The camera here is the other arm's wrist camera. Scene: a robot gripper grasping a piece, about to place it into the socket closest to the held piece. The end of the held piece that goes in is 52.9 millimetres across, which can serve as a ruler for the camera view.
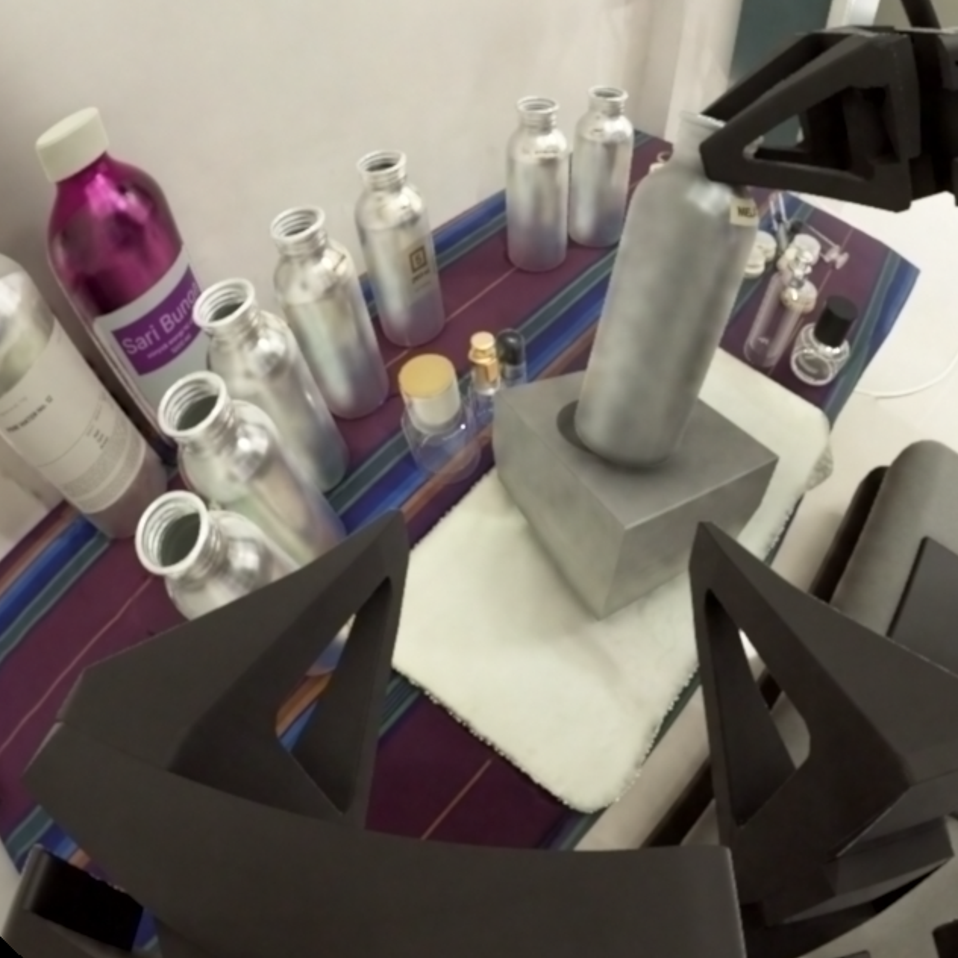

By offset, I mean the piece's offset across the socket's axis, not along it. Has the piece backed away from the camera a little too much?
No
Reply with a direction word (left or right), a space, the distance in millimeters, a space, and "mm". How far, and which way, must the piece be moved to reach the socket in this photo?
left 9.4 mm
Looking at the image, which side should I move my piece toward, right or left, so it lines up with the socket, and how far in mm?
Left, 9.4 mm
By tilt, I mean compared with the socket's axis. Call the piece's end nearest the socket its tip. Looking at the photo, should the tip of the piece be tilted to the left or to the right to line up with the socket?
To the right.
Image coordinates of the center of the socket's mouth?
[608, 425]
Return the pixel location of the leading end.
[626, 432]
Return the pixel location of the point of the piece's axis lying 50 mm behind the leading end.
[655, 345]
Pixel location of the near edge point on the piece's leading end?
[620, 465]
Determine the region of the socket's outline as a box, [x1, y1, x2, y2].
[556, 397, 659, 458]
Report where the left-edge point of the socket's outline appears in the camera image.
[557, 415]
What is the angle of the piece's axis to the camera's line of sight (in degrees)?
54.7°
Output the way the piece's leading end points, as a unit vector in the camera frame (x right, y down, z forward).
[-0.21, 0.82, 0.52]
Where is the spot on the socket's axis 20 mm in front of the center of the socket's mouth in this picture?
[614, 392]
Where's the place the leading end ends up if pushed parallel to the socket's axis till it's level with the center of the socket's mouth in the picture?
[624, 439]
